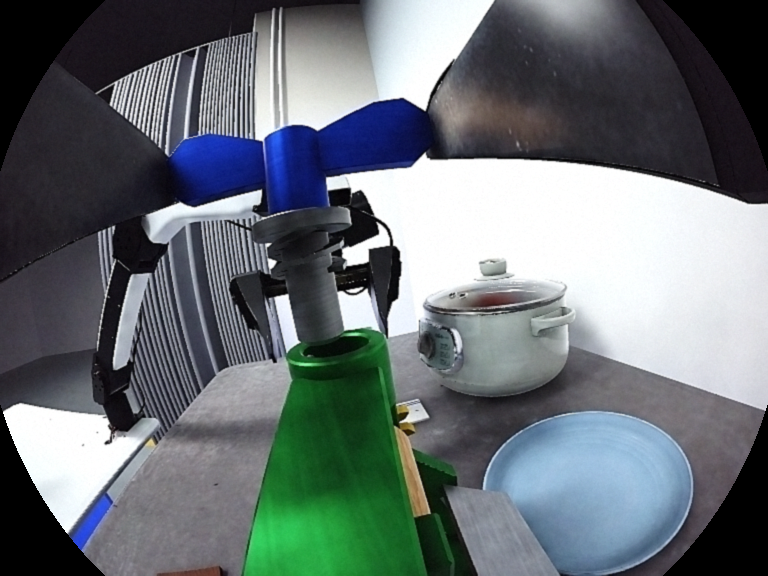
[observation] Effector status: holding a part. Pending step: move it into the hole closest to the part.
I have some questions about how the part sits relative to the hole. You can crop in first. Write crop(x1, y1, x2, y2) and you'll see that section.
crop(100, 130, 440, 470)
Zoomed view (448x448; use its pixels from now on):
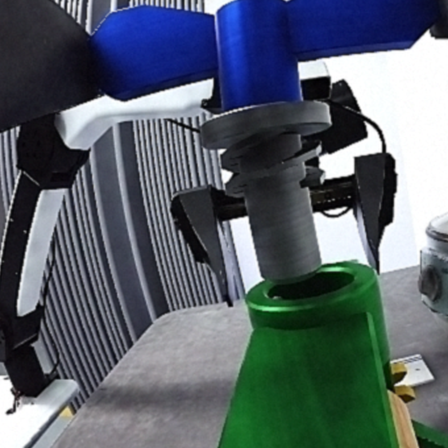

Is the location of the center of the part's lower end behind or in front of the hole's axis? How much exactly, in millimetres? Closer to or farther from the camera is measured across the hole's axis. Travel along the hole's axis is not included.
10.1 mm in front

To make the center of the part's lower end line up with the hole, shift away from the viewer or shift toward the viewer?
away

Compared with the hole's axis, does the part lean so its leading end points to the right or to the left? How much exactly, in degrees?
0°

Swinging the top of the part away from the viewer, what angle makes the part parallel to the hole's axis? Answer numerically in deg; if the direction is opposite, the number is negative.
1
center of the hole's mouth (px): (309, 282)
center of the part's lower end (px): (292, 276)
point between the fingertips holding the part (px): (260, 43)
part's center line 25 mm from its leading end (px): (268, 145)
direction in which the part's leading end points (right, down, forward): [0.15, 0.98, 0.13]

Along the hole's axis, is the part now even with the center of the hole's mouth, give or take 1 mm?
no
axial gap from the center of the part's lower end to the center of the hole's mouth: 4.8 mm
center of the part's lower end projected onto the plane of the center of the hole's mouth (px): (298, 299)
